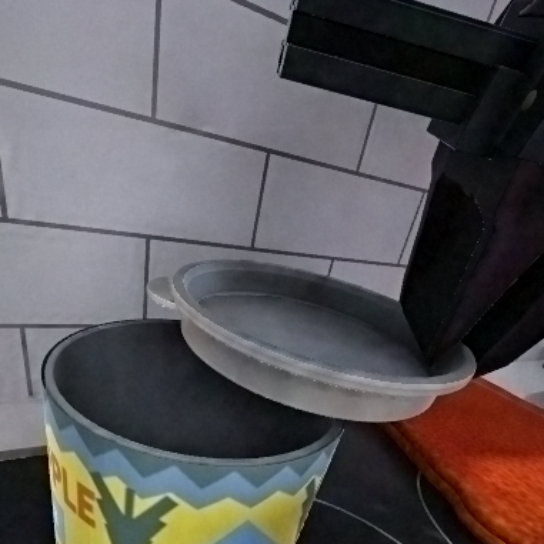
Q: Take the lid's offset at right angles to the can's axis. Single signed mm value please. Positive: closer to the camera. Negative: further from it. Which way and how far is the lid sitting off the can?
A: -12.6
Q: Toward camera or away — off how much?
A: 12.6 mm away from the camera.
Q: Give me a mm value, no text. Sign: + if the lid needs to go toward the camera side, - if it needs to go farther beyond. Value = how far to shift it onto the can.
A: 12.6
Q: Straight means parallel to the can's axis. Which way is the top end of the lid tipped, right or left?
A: It's tipped right.
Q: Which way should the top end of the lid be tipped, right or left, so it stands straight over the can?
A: It should be tipped left.
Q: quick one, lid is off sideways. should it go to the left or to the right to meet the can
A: to the left
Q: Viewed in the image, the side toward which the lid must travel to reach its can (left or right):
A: Left
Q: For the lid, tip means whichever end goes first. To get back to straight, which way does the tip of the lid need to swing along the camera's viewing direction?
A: Toward the camera
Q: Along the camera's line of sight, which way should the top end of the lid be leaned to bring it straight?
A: Away from the camera
